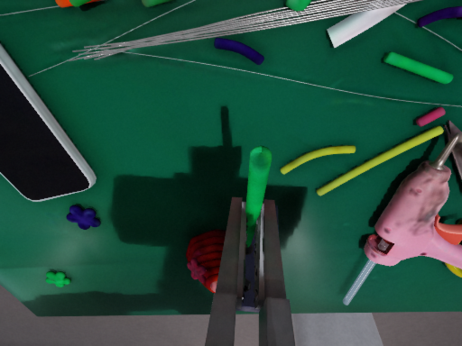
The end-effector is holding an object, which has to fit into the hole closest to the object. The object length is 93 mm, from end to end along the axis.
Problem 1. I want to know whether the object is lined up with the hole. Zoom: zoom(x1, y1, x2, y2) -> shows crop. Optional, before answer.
zoom(190, 180, 290, 280)
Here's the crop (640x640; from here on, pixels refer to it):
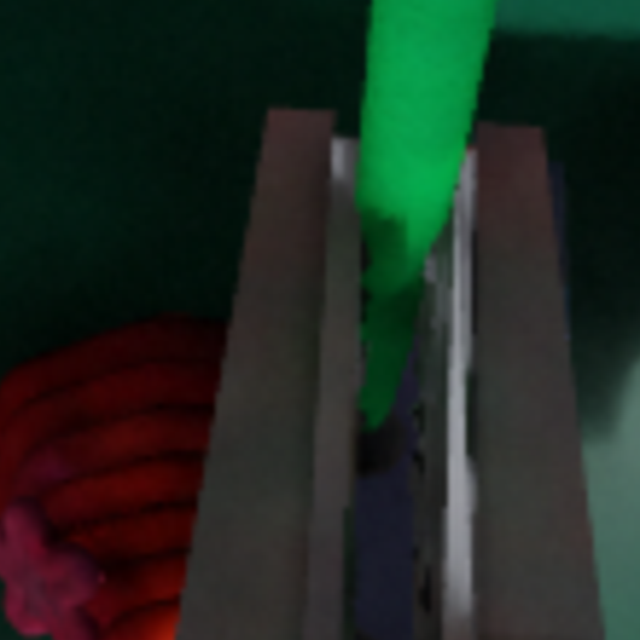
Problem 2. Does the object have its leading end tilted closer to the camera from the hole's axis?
no
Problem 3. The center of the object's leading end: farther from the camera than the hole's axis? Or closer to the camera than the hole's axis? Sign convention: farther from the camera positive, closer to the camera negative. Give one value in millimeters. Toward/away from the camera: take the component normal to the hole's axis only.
-5.8
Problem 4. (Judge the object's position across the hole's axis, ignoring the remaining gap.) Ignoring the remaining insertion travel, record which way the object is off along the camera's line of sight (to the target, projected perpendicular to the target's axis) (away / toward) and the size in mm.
Toward, 5.8 mm
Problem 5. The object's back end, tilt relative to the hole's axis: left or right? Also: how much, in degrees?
0°
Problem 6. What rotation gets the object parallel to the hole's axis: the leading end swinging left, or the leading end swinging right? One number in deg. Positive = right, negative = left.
0
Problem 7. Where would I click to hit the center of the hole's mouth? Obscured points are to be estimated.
(363, 437)
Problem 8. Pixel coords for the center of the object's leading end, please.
(355, 404)
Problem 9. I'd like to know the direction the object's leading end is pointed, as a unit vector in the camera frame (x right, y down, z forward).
[0.00, 0.51, 0.86]
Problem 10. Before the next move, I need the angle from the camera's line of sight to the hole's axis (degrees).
16°
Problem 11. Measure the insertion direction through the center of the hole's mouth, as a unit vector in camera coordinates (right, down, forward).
[-0.01, 0.54, 0.84]
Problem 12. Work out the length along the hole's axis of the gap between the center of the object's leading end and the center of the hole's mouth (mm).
29.3 mm
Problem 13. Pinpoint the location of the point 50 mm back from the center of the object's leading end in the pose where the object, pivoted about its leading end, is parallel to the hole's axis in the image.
(401, 174)
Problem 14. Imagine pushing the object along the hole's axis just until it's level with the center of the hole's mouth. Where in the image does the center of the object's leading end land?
(338, 487)
